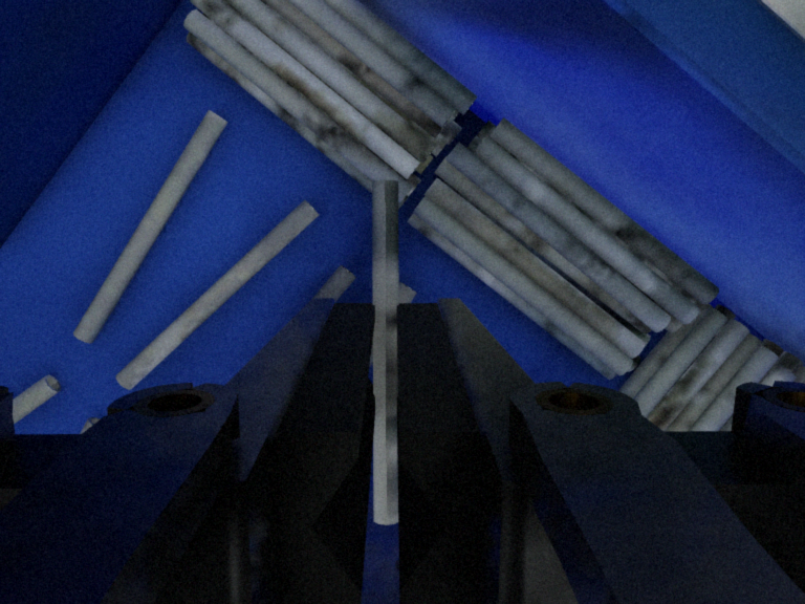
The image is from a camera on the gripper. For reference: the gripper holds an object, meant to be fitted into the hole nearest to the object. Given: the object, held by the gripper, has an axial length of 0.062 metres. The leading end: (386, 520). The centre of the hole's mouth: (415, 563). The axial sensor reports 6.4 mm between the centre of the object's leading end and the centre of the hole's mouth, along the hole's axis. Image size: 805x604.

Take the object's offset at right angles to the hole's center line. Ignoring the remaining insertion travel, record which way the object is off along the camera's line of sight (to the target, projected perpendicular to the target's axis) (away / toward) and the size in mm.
Away, 4.4 mm
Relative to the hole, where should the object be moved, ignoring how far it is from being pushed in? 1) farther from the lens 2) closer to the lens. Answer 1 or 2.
2
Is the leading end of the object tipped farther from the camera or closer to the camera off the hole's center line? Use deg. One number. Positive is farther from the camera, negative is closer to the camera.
-4
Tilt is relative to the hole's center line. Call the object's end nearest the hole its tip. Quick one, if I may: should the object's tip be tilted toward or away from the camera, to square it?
Away
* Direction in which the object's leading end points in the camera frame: [0.01, 1.00, 0.03]
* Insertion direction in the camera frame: [0.03, 1.00, 0.09]
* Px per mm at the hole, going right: 5.6
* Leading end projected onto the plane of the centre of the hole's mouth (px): (387, 553)
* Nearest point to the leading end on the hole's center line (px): (414, 529)
